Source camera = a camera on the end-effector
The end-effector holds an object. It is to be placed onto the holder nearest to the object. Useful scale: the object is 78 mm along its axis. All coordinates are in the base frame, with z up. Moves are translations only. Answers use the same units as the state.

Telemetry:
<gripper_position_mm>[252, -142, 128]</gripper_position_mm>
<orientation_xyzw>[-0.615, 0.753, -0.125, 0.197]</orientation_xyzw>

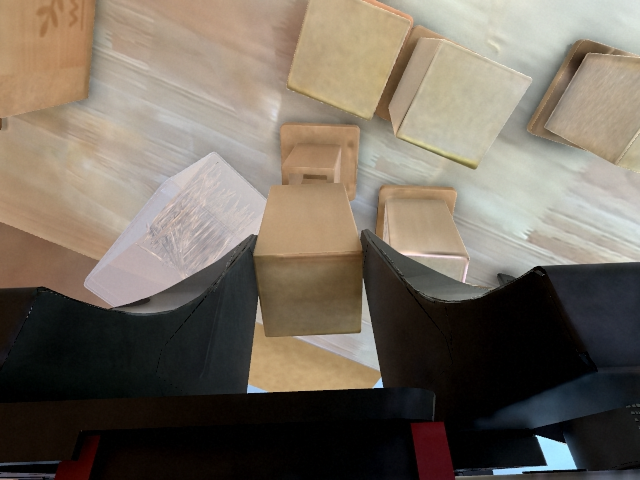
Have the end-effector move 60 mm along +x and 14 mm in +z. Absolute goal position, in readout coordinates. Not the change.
[312, -142, 142]
